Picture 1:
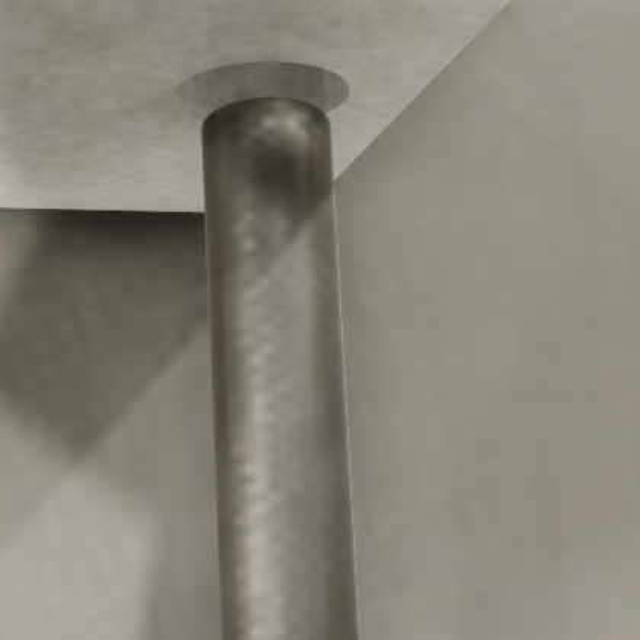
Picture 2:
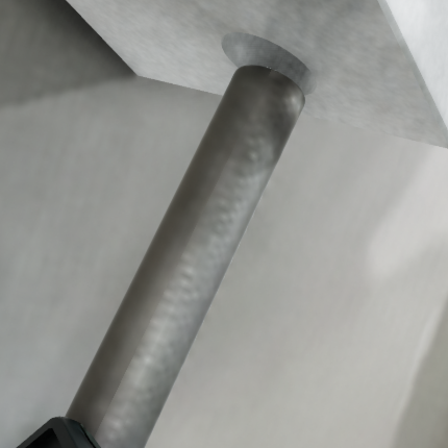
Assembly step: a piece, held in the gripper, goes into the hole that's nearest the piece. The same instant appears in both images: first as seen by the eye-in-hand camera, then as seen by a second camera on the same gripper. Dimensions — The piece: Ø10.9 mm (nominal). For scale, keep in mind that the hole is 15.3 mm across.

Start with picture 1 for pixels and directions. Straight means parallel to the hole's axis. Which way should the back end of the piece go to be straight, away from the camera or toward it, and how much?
Away from the camera, 4.7 degrees.
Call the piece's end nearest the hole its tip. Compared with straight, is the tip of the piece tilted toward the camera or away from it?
The tip is tilted 4.7° away from the camera.
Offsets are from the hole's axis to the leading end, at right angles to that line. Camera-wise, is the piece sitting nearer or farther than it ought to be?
nearer
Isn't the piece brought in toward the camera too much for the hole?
Yes
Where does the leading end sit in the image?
[265, 120]
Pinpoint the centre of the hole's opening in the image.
[261, 95]
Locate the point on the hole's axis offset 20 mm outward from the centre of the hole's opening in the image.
[271, 323]
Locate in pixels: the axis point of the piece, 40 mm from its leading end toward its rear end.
[288, 597]
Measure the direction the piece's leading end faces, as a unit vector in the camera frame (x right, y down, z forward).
[-0.05, -0.99, 0.16]
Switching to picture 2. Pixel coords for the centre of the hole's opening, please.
[268, 65]
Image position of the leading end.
[271, 84]
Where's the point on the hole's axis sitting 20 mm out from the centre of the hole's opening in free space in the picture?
[202, 183]
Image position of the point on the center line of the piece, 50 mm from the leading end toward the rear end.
[114, 411]
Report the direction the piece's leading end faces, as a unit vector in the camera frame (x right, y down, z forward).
[0.43, -0.88, 0.22]
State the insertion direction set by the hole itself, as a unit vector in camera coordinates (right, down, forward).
[0.48, -0.86, 0.16]
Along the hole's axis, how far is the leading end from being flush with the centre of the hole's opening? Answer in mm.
3.1 mm
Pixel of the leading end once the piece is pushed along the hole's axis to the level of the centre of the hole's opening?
[281, 66]
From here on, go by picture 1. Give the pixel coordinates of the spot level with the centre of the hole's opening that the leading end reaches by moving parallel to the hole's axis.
[263, 84]
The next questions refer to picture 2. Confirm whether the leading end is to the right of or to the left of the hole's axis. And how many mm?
right, 1.8 mm
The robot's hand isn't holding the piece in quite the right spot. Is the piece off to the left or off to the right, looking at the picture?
It's off to the right.
